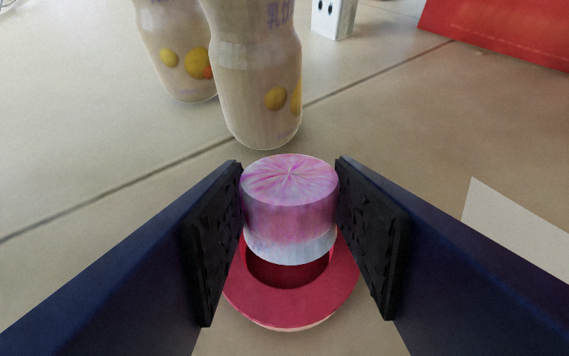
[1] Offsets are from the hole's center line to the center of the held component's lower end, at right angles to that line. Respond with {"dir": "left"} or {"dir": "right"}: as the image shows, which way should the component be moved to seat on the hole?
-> {"dir": "left"}

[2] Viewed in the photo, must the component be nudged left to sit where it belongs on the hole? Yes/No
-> Yes

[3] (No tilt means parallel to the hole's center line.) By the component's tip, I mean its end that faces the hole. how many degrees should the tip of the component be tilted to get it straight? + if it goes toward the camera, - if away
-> -19°

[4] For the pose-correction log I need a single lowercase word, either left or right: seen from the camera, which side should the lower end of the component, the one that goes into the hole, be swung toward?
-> right

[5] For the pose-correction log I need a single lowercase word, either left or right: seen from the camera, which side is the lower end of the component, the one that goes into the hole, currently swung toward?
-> left

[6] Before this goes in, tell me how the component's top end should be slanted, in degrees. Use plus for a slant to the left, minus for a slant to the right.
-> +2°

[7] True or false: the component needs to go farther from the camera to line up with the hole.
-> False
